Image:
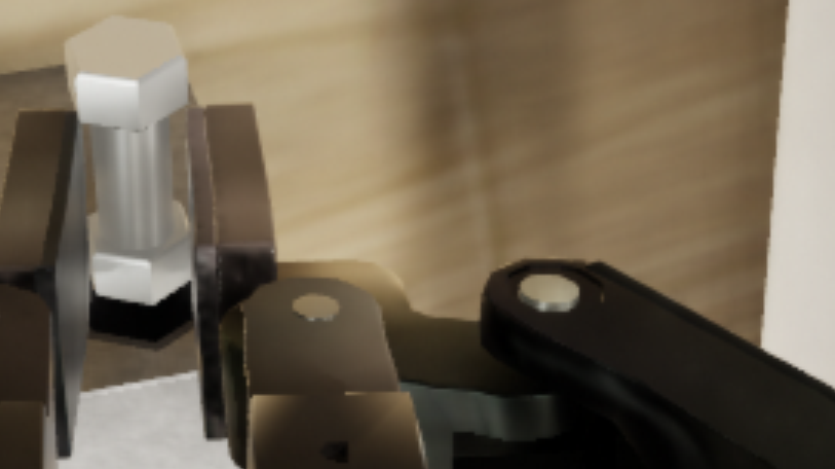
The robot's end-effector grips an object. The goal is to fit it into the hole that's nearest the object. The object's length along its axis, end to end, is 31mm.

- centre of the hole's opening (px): (142, 299)
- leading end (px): (140, 270)
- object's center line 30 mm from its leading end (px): (124, 56)
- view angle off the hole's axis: 49 degrees
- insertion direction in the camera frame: [0.06, 0.79, 0.62]
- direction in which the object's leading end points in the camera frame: [0.06, 0.77, 0.63]
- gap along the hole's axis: 10.2 mm
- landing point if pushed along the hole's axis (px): (145, 336)
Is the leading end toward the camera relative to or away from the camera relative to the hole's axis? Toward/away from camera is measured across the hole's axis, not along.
toward
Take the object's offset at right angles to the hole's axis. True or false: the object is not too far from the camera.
True
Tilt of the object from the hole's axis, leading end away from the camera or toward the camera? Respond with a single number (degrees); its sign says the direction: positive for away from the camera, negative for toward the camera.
1
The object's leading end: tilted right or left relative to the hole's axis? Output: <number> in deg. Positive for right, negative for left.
0
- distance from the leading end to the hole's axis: 6.7 mm
